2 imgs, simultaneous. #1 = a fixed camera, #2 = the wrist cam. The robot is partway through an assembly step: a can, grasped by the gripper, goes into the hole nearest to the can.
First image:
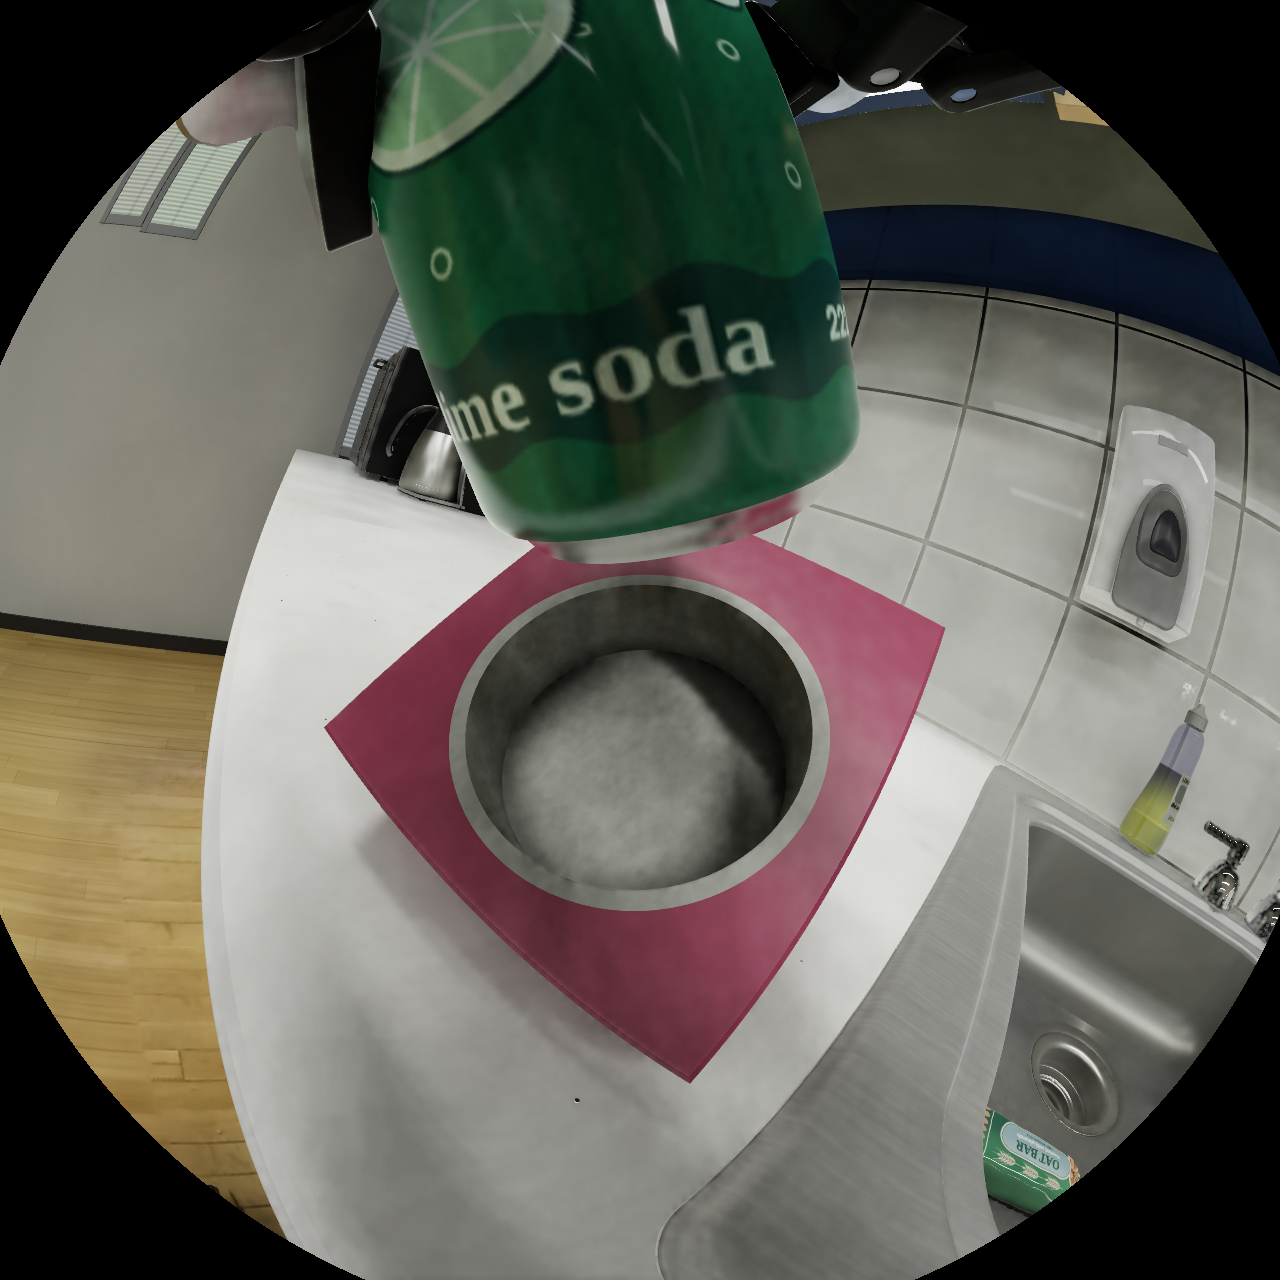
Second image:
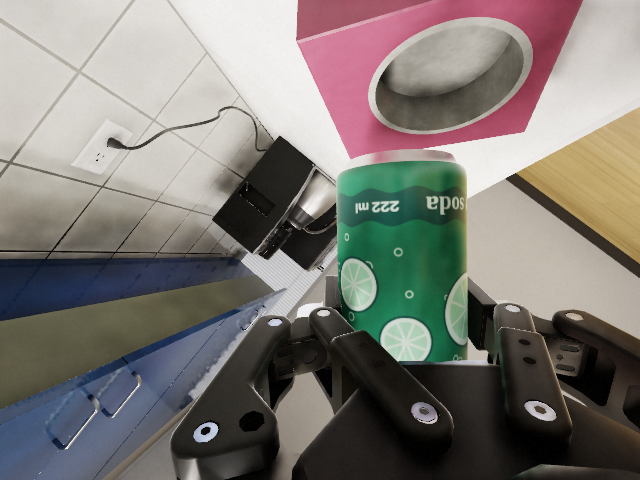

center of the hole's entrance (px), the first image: (635, 710)
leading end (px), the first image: (677, 490)
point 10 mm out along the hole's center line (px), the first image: (631, 677)
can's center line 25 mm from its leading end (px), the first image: (637, 337)
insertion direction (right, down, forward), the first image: [0.06, 0.63, 0.77]
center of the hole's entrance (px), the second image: (444, 88)
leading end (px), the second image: (398, 161)
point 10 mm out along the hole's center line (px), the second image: (446, 107)
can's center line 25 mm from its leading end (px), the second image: (398, 214)
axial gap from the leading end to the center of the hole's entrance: 28.9 mm
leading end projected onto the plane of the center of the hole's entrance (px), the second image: (394, 109)
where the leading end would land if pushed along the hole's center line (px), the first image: (678, 612)
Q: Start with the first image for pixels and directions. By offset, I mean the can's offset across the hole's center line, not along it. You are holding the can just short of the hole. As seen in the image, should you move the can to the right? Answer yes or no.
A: No
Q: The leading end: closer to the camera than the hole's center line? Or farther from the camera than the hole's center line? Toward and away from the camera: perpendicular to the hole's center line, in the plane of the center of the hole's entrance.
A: farther
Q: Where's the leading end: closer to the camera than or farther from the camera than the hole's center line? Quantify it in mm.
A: 22.2 mm farther
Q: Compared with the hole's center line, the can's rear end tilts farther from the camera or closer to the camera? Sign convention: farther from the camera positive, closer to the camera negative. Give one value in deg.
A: 15.0
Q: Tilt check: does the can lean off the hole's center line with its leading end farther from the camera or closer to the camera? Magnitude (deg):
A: 15.0 degrees closer
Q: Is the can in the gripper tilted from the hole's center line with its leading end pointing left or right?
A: right
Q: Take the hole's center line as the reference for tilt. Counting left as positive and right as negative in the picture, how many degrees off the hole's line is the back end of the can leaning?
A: 11.5°
